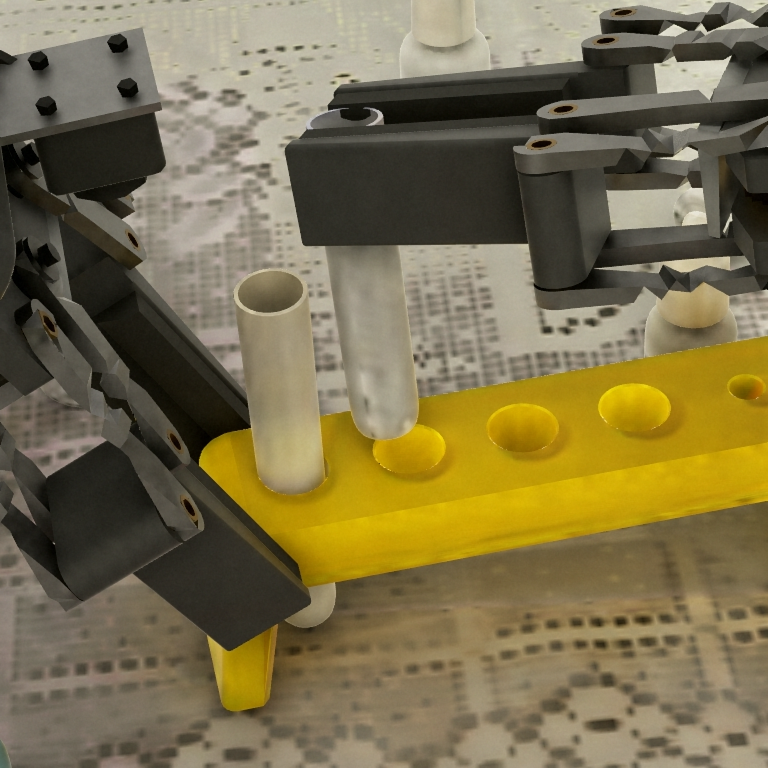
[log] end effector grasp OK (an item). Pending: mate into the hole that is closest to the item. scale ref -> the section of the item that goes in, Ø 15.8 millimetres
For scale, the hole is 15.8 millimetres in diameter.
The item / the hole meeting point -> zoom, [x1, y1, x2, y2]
[170, 160, 550, 540]
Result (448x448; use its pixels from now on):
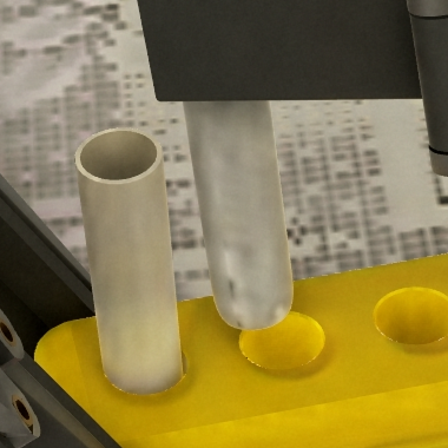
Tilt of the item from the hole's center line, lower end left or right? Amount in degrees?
4° right
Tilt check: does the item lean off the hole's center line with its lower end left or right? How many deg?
4° right
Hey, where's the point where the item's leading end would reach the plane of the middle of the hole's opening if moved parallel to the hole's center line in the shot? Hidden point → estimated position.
(258, 338)
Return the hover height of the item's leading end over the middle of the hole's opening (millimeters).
5.1
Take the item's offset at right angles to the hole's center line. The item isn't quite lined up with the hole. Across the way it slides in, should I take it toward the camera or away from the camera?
toward
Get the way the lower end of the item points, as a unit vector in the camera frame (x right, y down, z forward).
[0.13, 0.90, 0.42]
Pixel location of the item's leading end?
(257, 319)
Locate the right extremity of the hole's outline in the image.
(322, 337)
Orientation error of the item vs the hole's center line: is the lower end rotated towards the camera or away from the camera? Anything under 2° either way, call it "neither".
Towards
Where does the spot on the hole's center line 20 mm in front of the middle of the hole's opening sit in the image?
(277, 263)
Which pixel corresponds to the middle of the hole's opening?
(282, 339)
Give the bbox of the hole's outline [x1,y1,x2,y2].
[241, 312, 322, 367]
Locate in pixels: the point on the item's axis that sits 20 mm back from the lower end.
(244, 227)
